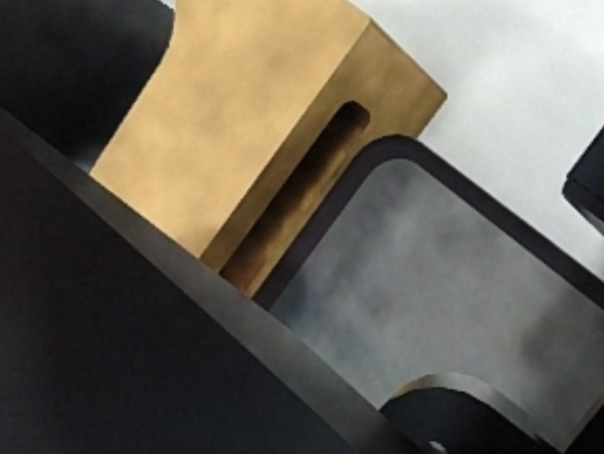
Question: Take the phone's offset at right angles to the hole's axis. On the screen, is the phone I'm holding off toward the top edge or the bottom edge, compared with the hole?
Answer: top
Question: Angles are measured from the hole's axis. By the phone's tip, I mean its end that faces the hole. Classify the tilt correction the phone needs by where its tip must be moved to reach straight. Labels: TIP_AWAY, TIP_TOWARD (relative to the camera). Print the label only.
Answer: TIP_TOWARD
